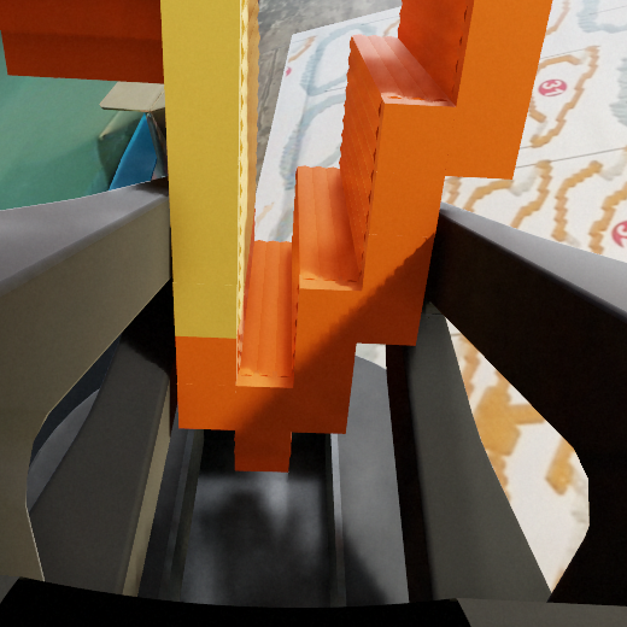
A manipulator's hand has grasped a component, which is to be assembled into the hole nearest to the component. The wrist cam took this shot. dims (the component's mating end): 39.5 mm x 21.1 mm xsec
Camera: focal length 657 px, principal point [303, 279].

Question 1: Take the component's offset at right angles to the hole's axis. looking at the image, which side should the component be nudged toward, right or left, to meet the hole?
left

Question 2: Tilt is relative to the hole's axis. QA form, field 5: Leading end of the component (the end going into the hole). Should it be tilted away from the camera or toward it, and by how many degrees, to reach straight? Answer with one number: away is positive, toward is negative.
7°

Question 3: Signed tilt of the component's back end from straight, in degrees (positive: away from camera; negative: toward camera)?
+7°

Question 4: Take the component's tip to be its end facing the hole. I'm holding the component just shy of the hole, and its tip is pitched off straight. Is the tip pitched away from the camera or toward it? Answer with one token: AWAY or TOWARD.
TOWARD

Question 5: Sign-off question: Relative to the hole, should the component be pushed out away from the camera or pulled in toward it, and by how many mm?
In toward the camera, 10 mm

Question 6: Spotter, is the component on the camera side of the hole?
No
